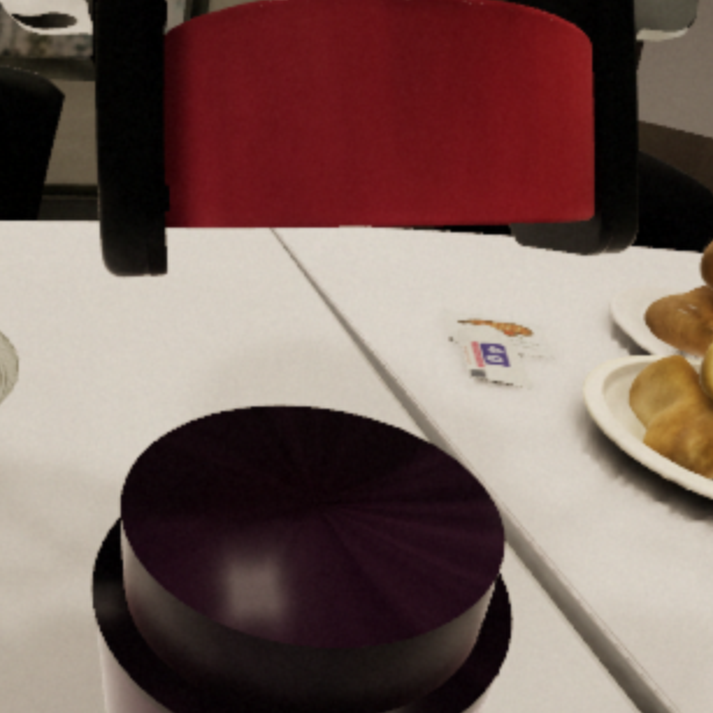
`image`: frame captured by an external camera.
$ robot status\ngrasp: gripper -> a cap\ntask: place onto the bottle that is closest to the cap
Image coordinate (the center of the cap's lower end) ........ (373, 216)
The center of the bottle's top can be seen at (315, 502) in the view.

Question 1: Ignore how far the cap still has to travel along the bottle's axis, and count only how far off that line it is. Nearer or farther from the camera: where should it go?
nearer
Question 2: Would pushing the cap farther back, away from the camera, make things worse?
Yes
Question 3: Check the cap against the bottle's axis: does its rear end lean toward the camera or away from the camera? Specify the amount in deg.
away, 12.4°
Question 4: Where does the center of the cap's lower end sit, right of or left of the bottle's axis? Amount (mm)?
right, 1 mm
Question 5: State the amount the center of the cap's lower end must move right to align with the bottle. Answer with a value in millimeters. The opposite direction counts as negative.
-1
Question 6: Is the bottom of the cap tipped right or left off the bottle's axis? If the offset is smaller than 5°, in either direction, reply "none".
right
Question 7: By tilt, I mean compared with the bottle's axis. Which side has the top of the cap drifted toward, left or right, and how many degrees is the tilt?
Left, 10.5°
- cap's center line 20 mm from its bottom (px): (372, 43)
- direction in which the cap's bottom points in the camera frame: [0.01, 0.98, 0.21]
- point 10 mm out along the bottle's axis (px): (326, 424)
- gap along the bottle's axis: 28 mm
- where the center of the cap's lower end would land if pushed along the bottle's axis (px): (339, 423)
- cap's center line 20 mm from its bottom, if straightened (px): (405, 42)
